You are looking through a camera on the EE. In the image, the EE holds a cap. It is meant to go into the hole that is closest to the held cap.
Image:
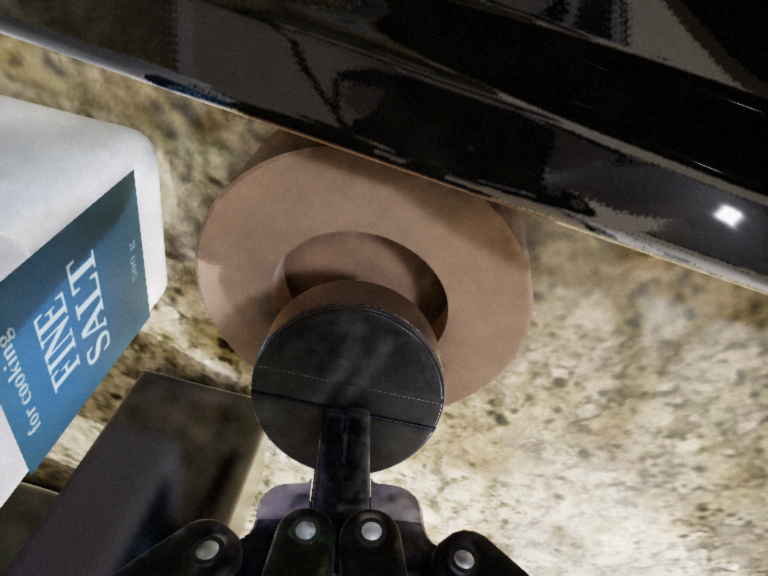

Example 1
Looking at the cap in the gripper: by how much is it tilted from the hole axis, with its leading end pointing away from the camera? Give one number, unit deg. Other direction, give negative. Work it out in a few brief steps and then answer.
If it were straight, the cap would be seen about 48° from end-on
It's seen about 30° from end-on
Its tail end leans 48 - 30 = 18° nearer to the camera, so its leading end points further from the camera
Answer: 18

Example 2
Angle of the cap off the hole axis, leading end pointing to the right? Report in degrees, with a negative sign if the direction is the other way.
-4

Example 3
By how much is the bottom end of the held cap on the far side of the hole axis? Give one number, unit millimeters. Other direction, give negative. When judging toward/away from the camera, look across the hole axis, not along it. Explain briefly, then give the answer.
Leading end at (352, 360), hole at (358, 307)
Gap along the axis ≈ 8.7 mm
Pushed straight in, it lands at (357, 341)
Its miss has a component of 32.9 px further from the camera
Scale that way ≈ 2.25 px/mm
Offset = 32.9 / 2.25 = 14.6 mm
Answer: 14.6
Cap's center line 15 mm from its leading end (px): (349, 385)
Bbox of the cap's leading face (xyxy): [266, 279, 438, 431]
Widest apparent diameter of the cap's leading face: 173 px
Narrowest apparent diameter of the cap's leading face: 151 px
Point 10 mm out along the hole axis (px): (352, 329)
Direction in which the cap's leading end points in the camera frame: [0.01, -0.37, 0.93]
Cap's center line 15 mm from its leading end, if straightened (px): (342, 396)
